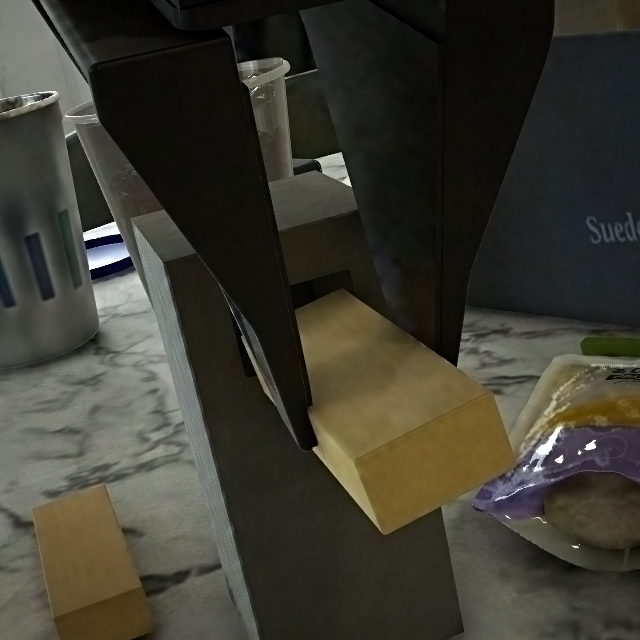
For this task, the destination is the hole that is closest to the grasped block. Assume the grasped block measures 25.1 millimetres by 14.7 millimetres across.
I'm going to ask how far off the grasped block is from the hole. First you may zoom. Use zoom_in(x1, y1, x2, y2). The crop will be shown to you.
zoom_in(150, 120, 520, 490)
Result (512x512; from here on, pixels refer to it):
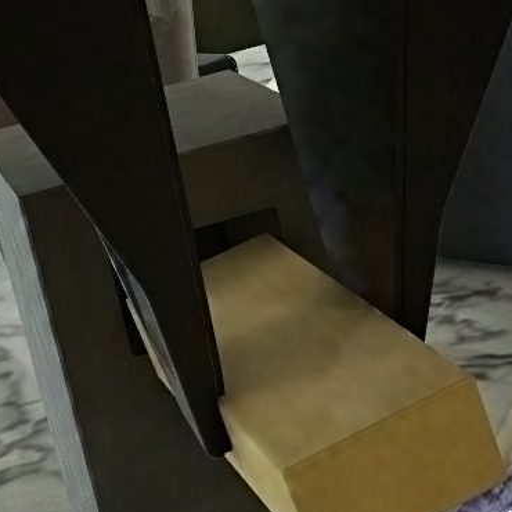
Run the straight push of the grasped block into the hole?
No. Turn the grasped block 9° clockwise, as seen from its rear end. Move the grasped block 3.0 mm toward the top of the picture. Then push it straight in.
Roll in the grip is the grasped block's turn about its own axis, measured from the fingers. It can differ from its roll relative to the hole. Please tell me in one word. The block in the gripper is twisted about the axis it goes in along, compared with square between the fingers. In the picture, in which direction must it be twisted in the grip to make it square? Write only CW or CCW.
CW
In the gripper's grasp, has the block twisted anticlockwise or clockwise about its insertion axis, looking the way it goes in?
Anticlockwise
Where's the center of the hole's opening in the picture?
(204, 281)
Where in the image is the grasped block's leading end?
(212, 304)
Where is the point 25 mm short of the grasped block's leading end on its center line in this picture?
(262, 350)
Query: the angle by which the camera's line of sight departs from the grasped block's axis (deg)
23
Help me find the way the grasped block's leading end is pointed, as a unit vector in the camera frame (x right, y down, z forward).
[-0.30, -0.25, 0.92]
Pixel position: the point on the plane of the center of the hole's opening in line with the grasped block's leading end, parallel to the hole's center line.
(207, 299)
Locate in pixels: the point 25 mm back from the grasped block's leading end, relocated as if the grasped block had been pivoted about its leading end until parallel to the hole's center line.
(259, 351)
